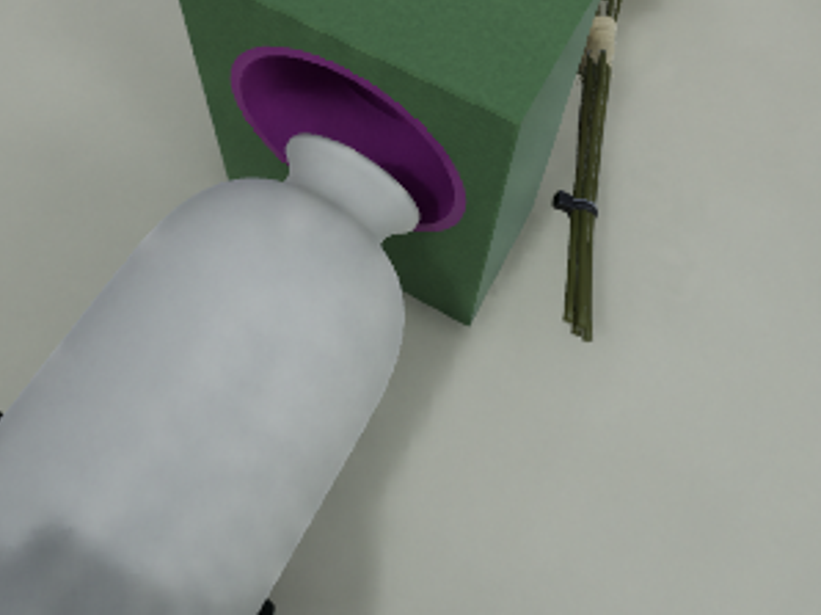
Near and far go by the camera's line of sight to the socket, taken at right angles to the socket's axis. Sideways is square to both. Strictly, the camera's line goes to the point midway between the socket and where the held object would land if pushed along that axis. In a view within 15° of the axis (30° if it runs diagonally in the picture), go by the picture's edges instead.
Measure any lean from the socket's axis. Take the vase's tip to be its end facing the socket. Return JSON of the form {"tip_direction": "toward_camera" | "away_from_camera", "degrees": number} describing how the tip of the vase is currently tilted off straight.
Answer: {"tip_direction": "toward_camera", "degrees": 5}

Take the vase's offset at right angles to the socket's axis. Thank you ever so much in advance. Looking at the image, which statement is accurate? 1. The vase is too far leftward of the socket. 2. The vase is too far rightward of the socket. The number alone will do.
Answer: 2

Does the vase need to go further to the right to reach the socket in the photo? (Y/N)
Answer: N
